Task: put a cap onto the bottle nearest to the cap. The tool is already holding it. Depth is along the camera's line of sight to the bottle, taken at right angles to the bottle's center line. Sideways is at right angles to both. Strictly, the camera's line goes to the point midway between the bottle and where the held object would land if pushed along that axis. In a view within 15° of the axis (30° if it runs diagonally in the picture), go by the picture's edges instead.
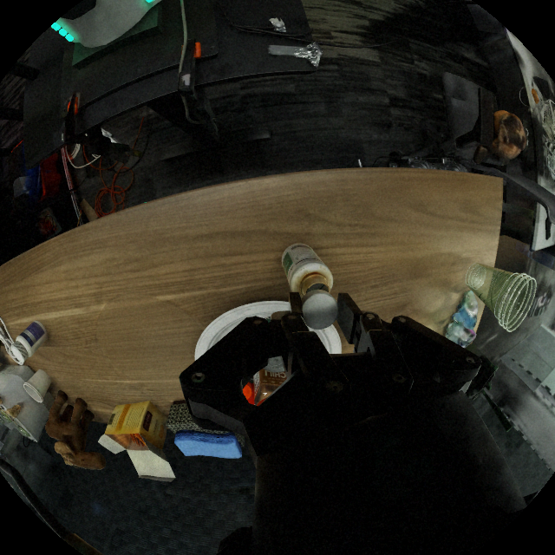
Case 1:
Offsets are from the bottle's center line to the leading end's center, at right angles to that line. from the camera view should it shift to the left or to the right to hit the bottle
to the right
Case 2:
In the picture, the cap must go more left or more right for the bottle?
More right
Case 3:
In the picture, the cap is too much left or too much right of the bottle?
Too much left
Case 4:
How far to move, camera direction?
8.8 mm away from the camera.
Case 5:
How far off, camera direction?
8.8 mm too close to the camera.
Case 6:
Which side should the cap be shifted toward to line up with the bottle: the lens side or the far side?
the far side
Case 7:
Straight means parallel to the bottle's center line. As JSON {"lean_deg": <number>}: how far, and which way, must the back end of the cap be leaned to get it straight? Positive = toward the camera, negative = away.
{"lean_deg": -15}
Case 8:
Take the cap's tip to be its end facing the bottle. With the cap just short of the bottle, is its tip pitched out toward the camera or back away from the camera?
Back away from the camera
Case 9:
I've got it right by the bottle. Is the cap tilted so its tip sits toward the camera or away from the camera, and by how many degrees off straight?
Tip away from the camera, 15°
